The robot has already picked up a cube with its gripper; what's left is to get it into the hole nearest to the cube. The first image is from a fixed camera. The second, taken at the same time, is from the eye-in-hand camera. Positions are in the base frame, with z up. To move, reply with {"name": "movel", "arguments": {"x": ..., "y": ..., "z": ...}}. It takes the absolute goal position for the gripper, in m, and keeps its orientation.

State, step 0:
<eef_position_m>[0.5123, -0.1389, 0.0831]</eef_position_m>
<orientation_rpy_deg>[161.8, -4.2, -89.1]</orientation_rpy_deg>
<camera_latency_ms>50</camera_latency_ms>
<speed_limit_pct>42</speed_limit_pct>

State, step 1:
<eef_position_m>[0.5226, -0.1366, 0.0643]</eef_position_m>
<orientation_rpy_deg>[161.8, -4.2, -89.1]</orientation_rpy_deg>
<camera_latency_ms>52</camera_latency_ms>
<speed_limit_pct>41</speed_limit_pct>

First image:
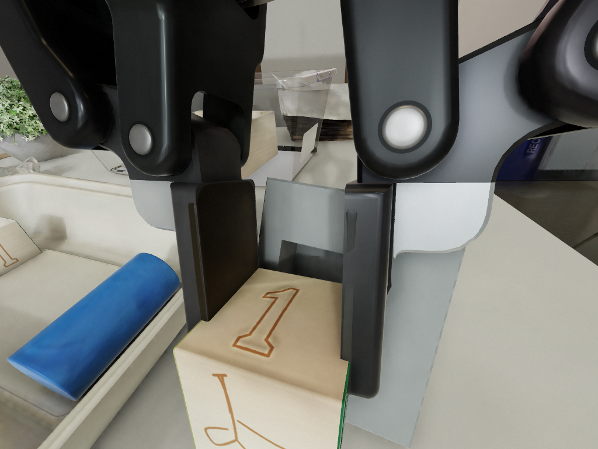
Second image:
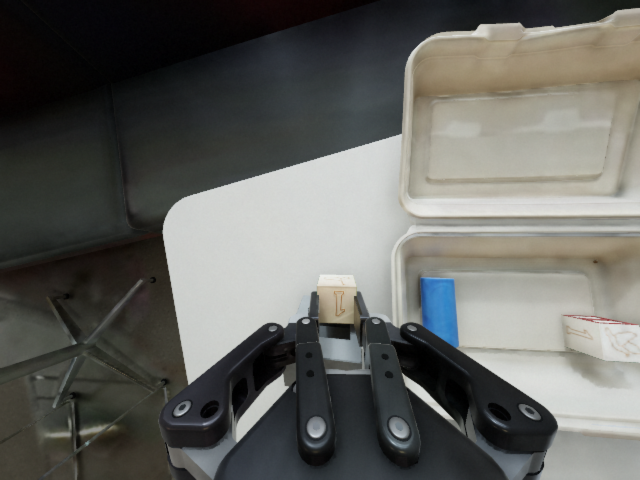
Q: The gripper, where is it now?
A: [0.5226, -0.1366, 0.0643]

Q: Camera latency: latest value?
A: 52 ms

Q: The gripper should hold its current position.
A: {"name": "movel", "arguments": {"x": 0.5226, "y": -0.1366, "z": 0.0643}}
